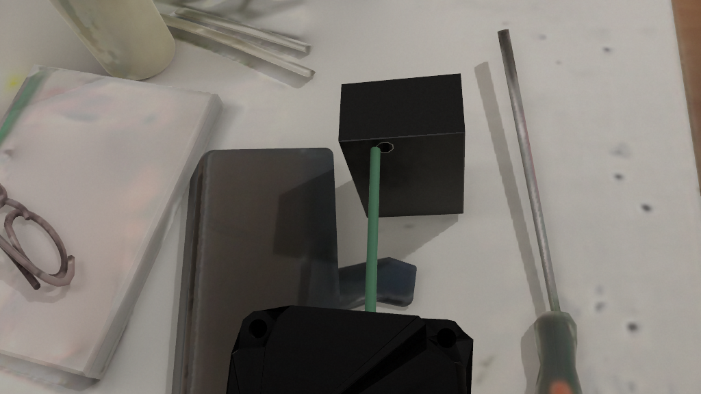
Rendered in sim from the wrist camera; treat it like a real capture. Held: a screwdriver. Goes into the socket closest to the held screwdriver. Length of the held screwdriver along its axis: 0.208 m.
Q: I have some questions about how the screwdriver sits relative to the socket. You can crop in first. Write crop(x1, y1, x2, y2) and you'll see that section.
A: crop(320, 130, 420, 230)
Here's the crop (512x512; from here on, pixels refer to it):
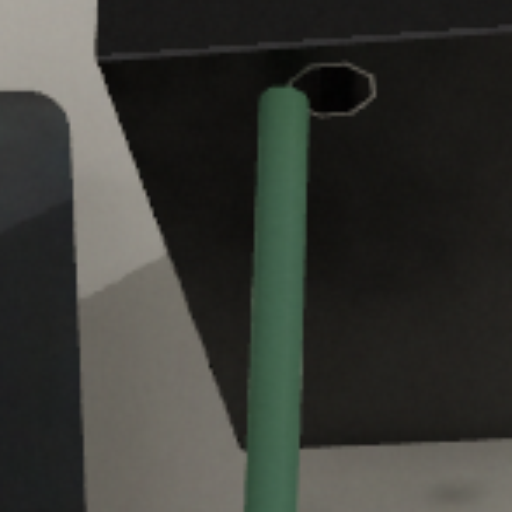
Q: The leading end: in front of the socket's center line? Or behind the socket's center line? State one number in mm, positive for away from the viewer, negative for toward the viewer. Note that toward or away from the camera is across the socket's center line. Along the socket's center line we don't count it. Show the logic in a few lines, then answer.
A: Leading end at [284, 101], socket at [332, 90]
Gap along the axis ≈ 2.4 mm
Pushed straight in, it lands at [285, 78]
Its miss has a component of 11.3 px toward the viewer
Scale that way ≈ 5.83 px/mm
Offset = 11.3 / 5.83 = 1.9 mm
Answer: -1.9
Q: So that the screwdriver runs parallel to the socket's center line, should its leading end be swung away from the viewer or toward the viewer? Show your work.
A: If it were straight, the screwdriver would be seen about 58° from end-on
It's seen about 55° from end-on
Its back end leans 58 - 55 = 3° toward the viewer, so its leading end points away from the viewer
Answer: toward
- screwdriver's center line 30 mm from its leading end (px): [275, 388]
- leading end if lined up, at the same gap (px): [332, 112]
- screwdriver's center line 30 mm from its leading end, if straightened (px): [280, 395]
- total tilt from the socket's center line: 3 degrees
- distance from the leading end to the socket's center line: 4.8 mm
